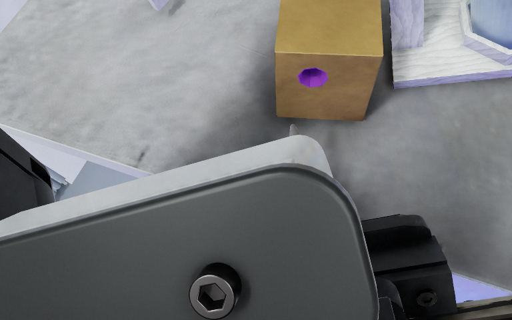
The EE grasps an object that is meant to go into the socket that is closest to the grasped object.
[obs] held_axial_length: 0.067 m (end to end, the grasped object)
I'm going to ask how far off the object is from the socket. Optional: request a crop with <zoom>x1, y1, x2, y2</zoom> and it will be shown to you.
<zoom>230, 60, 330, 160</zoom>
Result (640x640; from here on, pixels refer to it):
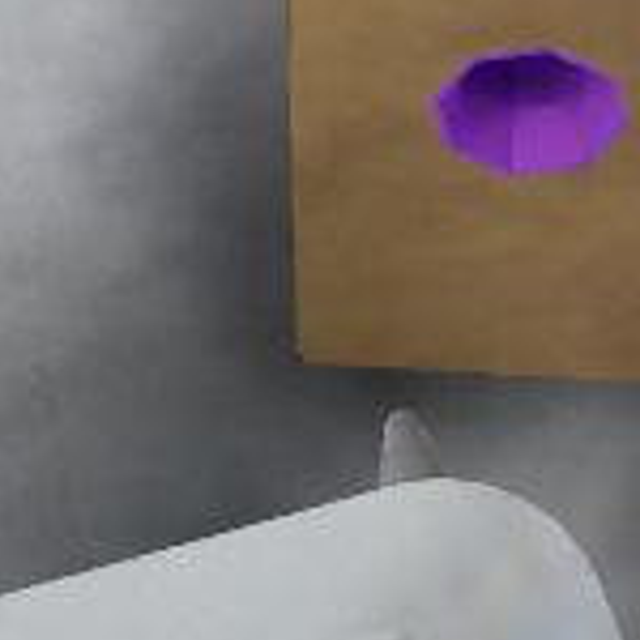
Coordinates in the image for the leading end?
x=401, y=416
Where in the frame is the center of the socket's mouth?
x=529, y=113
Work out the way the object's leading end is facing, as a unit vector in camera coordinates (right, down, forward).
[-0.09, -0.85, 0.52]
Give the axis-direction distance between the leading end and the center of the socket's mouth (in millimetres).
27.4 mm
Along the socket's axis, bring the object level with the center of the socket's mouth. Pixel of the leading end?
x=420, y=174
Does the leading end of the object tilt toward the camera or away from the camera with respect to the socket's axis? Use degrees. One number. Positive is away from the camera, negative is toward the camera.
+3
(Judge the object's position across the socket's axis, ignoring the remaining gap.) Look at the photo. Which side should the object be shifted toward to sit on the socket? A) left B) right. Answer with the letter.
B
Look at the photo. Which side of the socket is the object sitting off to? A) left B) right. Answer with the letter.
A
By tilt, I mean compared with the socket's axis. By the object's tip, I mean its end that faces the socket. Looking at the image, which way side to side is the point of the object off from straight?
Left
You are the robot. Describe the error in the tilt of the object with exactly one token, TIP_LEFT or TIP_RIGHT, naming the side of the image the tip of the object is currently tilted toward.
TIP_LEFT
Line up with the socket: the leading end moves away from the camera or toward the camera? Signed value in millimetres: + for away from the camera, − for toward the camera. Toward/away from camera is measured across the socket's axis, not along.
-9.5
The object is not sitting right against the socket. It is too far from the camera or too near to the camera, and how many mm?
Too far from the camera, by 9.5 mm.
